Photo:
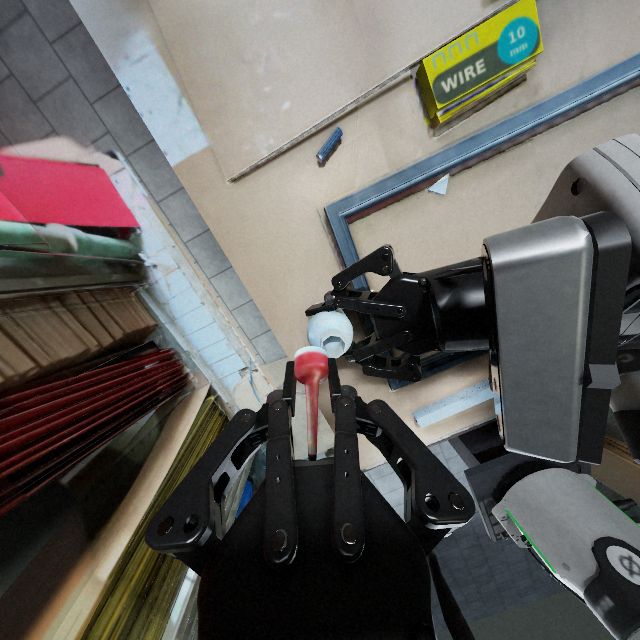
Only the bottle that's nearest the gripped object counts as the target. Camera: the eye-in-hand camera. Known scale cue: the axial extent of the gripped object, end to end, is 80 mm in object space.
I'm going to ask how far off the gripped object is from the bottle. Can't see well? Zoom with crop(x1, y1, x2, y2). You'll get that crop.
crop(220, 290, 400, 470)
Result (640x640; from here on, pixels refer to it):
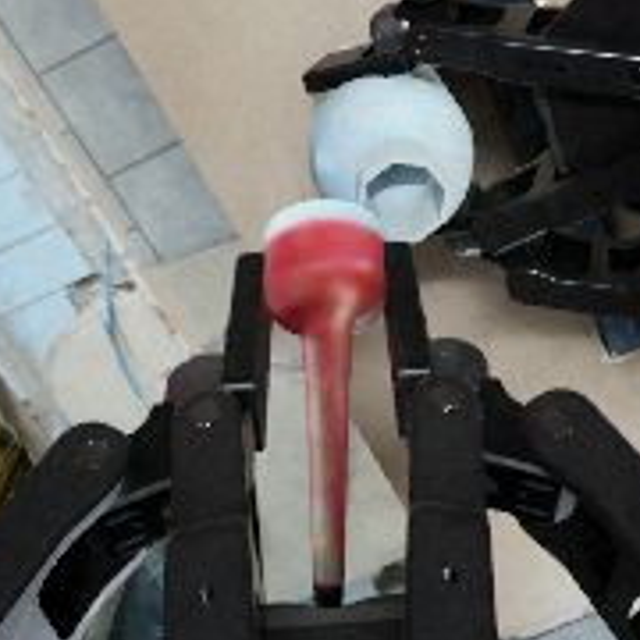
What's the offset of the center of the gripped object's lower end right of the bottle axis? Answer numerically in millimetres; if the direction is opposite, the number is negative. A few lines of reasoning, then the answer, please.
Leading end at [325, 240], bottle at [403, 201]
Gap along the axis ≈ 10.8 mm
Pushed straight on, it lands at [325, 220]
Its miss has a component of 80.3 px left
Scale that way ≈ 3.76 px/mm
Offset = 80.3 / 3.76 = 21.4 mm
Answer: -21.4
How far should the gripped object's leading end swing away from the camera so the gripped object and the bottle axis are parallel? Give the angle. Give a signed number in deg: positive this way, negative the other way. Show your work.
If it were straight, the gripped object would be seen about 28° from end-on
It's seen about 51° from end-on
Its tail end leans 51 - 28 = 23° farther from the camera, so its leading end points closer to the camera
Answer: 23
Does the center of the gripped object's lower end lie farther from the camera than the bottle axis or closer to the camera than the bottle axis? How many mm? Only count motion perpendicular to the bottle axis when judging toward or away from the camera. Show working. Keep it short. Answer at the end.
Leading end at [325, 240], bottle at [403, 201]
Gap along the axis ≈ 10.8 mm
Pushed straight on, it lands at [325, 220]
Its miss has a component of 9.1 px farther from the camera
Scale that way ≈ 3.42 px/mm
Offset = 9.1 / 3.42 = 2.7 mm
Answer: farther, 2.7 mm
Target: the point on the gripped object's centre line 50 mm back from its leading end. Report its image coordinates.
[329, 444]
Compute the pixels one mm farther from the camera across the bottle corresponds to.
3.4
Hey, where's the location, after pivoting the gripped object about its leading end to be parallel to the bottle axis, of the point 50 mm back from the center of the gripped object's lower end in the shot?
[324, 375]
